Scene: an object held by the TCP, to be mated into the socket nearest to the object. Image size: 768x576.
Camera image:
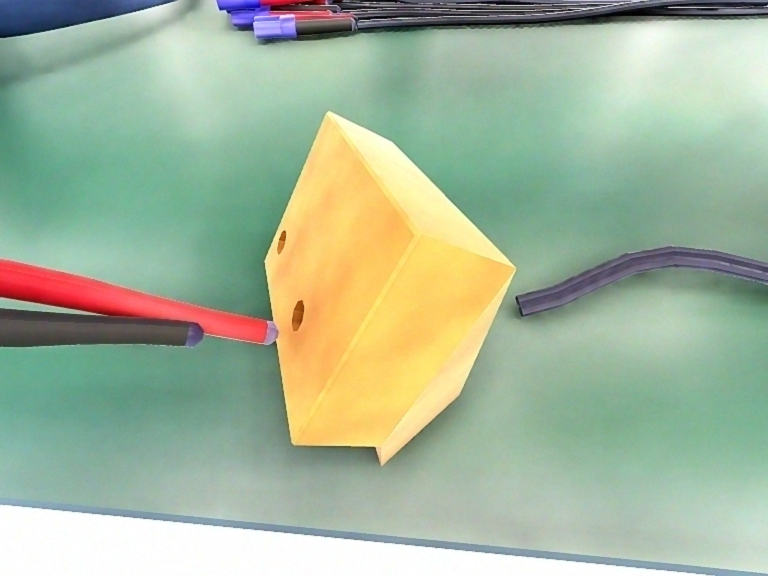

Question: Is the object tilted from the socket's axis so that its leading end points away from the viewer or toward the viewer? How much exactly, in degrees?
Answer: 0°
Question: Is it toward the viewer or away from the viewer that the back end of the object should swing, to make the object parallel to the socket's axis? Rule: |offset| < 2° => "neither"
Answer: neither
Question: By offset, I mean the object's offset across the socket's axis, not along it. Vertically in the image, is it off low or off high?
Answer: Low
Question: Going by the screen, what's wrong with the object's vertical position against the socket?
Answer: It's low
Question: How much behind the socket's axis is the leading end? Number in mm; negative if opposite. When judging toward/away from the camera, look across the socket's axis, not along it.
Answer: -1.0
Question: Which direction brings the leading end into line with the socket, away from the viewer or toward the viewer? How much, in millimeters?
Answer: 1.0 mm away
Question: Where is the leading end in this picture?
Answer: x=277, y=334
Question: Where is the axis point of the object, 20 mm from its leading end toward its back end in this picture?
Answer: x=177, y=320
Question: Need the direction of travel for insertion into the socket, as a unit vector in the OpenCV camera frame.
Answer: [0.83, 0.22, 0.51]
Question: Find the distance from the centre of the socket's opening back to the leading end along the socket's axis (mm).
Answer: 4.0
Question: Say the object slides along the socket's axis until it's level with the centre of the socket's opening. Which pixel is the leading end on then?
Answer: x=295, y=336
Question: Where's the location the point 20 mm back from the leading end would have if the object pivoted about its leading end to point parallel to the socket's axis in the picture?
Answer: x=178, y=318
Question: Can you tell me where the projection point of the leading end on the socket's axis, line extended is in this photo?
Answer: x=280, y=312
